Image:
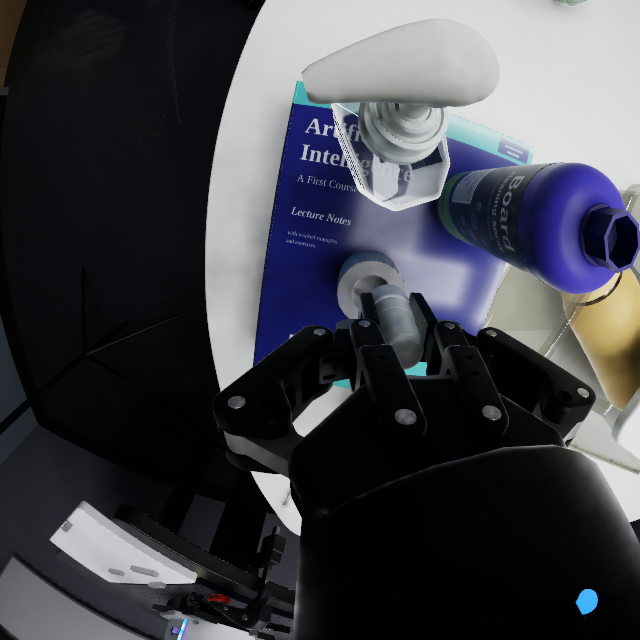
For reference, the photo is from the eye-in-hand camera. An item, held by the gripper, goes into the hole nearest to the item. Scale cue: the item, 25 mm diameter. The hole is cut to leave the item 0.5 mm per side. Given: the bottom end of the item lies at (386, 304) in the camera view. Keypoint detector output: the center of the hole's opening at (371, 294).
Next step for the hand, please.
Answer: Tilt the item's rear end 5 degrees towards the camera, pivoting on its leading end. Shift the item 7.6 mm left and 0.7 mm away from the camera. Then push it straight in.
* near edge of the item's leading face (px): (382, 284)
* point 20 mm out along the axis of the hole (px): (373, 305)
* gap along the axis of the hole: 24.5 mm
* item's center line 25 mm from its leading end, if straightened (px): (391, 322)
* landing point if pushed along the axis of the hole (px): (382, 290)
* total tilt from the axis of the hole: 5 degrees
